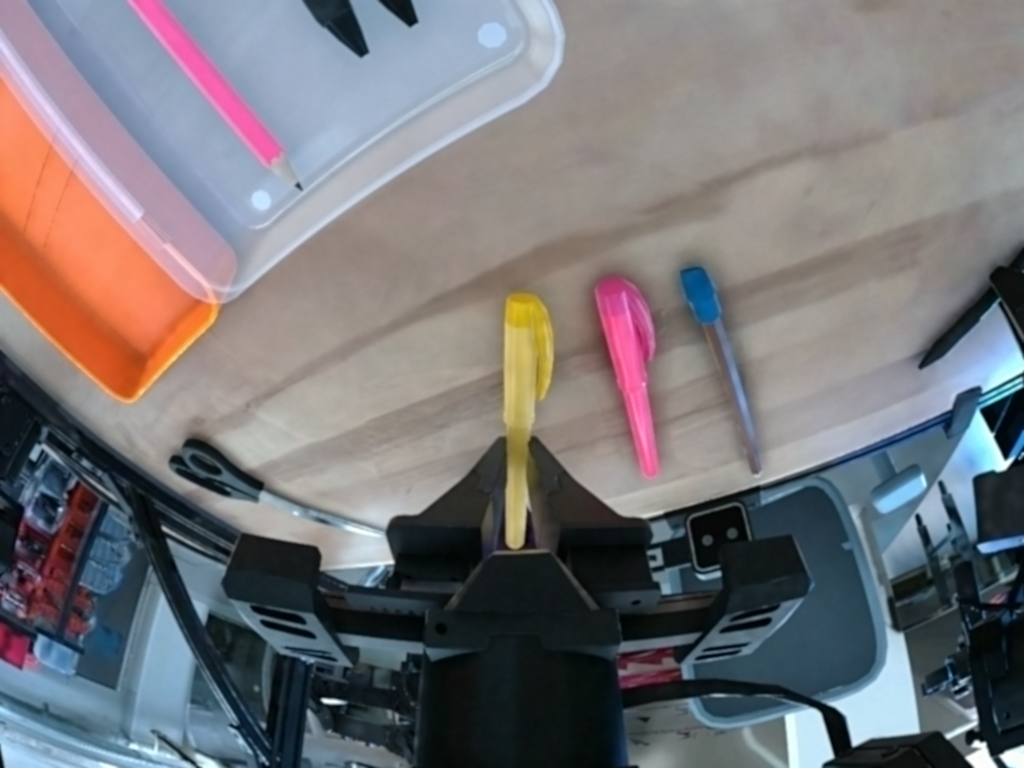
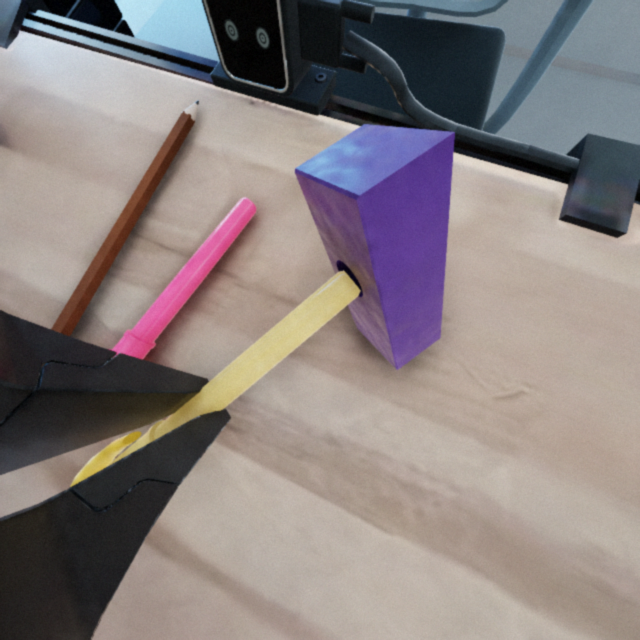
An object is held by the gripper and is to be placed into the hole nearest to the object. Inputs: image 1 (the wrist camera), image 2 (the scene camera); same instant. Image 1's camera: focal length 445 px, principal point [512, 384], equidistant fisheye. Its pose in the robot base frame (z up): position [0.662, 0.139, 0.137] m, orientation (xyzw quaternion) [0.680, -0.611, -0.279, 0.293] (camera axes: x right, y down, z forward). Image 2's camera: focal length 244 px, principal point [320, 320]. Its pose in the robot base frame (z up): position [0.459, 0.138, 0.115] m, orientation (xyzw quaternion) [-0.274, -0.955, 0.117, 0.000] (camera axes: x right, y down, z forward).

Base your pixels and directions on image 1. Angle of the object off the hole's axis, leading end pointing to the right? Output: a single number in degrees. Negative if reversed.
+3
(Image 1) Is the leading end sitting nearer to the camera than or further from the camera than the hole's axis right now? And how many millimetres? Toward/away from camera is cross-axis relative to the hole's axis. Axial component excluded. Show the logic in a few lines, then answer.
Image 1: leading end at [515, 542], hole at [520, 533]
Image 2: leading end at [352, 280], hole at [349, 279]
Let g be the gap along the axis, d the offset away from image 1's camera, and s the offset to the right in image 1
s ≈ -2.2 mm
In image 1 it looks -5.2 mm out along the axis: 0.39 g + 0.92 d + 0.01 s = -5.2
In image 2 it looks -0.4 mm out along the axis: 0.96 g + 0.26 d + 0.05 s = -0.4
Solving: g = 1.4 mm, d = -6.2 mm
=> 6.2 mm nearer
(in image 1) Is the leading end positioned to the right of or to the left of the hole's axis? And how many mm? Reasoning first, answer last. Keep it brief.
Leading end at [515, 542], hole at [520, 533]
Gap along the axis ≈ 1.4 mm
Pushed straight in, it lands at [514, 543]
Its miss has a component of 4.0 px to the left
Scale that way ≈ 1.88 px/mm
Offset = 4.0 / 1.88 = 2.1 mm
=> 2.1 mm left
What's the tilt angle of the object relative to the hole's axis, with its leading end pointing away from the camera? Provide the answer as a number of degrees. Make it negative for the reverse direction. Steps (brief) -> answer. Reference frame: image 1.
Leading end at [515, 542]
50 mm back along its center line: [517, 476]
If it were straight, that would be at [519, 500]
The difference has a component of 25.5 px further from the camera
At about 1.97 px/mm, that's 25.5 / 1.97 = 12.9 mm
Its back end leans asin(12.9 / 50) = 15° that way, so its leading end points nearer to the camera
=> -15
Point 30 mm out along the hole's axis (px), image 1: [523, 509]
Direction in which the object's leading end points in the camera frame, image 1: [-0.02, 0.84, 0.54]
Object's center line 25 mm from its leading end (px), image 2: [288, 334]
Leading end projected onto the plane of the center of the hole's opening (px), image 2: [356, 278]
